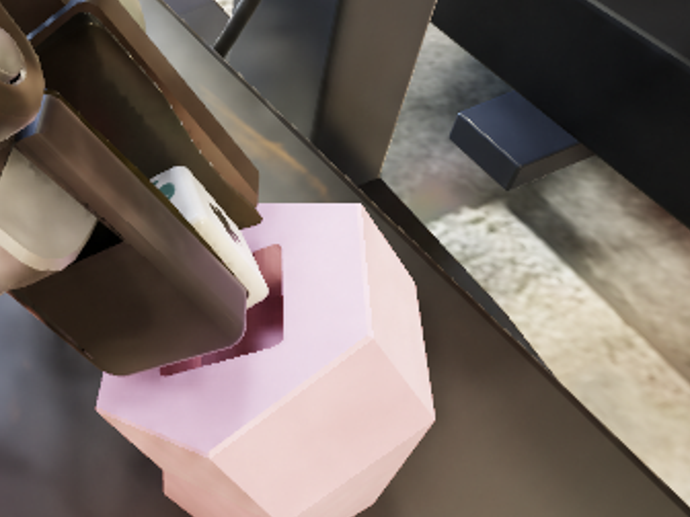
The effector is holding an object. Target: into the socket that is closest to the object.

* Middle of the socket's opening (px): (220, 309)
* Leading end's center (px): (206, 293)
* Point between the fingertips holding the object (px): (189, 276)
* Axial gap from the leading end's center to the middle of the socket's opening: 2.0 mm
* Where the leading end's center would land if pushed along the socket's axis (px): (214, 302)
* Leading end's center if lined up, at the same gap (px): (212, 300)

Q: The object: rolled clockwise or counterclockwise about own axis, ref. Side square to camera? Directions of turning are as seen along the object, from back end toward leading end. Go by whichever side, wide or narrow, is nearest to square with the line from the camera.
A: Clockwise

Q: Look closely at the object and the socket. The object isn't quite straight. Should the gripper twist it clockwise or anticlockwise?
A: clockwise

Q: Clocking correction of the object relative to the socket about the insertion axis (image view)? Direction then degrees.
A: CW 17.9 deg

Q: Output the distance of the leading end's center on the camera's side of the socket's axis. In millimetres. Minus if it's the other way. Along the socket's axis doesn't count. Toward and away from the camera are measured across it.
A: -2.1

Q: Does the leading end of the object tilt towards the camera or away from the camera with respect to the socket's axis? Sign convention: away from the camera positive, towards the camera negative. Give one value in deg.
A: -0.5
